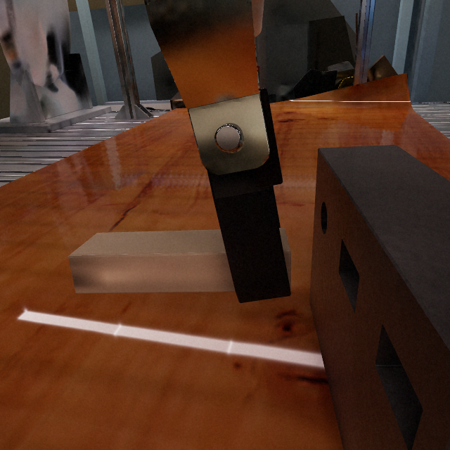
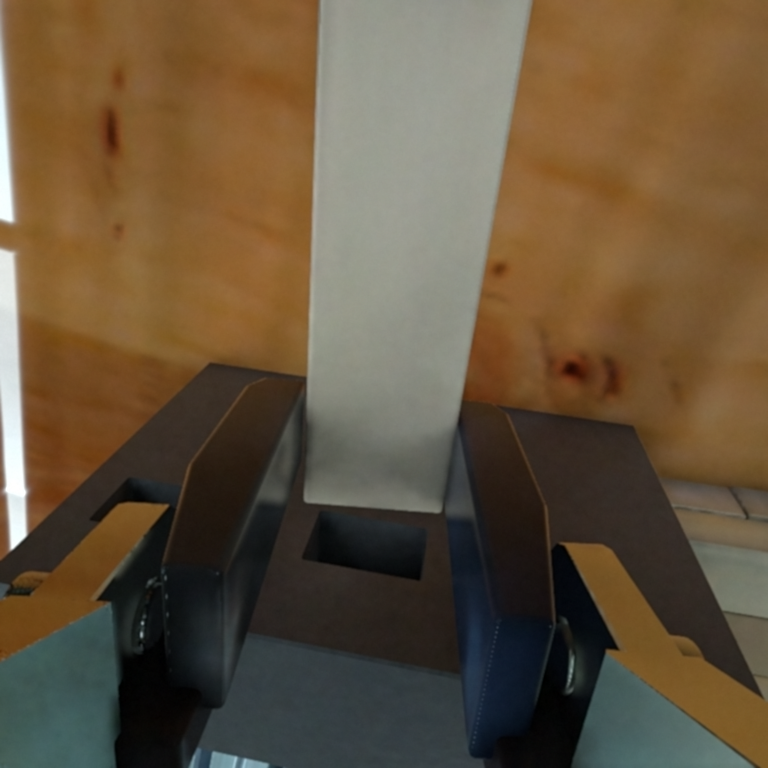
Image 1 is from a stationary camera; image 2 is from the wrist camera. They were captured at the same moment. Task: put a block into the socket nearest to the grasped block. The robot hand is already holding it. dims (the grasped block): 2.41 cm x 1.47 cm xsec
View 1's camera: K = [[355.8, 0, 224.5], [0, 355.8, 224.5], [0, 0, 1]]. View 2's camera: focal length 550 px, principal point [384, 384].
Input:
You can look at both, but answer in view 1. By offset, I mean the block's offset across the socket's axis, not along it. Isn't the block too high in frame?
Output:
Yes
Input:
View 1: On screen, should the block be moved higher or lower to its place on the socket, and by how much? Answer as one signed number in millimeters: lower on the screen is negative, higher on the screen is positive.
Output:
-6.2 mm
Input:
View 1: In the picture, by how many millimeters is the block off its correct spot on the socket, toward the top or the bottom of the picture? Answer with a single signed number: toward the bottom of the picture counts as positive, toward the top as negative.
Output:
-6.2 mm
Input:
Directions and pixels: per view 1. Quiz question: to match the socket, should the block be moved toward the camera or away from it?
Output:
Away from it
